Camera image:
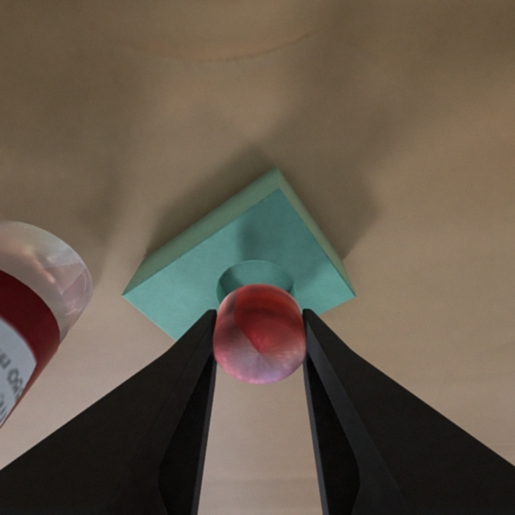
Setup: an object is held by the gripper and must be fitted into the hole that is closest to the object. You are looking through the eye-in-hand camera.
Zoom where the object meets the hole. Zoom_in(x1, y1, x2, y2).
zoom_in(180, 220, 370, 410)
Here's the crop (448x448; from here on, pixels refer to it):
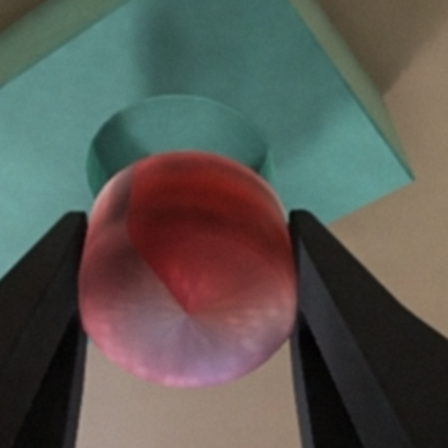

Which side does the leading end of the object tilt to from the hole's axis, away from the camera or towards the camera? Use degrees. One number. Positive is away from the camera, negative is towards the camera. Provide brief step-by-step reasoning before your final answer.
If it were straight, the object would be seen about 43° from end-on
It's seen about 39° from end-on
Its tail end leans 43 - 39 = 4° towards the camera, so its leading end points away from the camera
So: +4

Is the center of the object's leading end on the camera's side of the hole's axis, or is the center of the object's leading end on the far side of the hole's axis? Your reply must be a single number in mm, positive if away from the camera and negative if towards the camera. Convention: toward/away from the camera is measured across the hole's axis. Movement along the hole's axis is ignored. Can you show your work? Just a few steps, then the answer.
Leading end at (188, 236), hole at (180, 174)
Gap along the axis ≈ 16.0 mm
Pushed straight in, it lands at (189, 174)
Its miss has a component of 0.9 px towards the camera
Scale that way ≈ 4.41 px/mm
Offset = 0.9 / 4.41 = 0.2 mm
So: -0.2
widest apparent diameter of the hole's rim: 188 px
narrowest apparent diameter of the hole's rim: 150 px
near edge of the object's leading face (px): (190, 150)
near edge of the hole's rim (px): (181, 93)
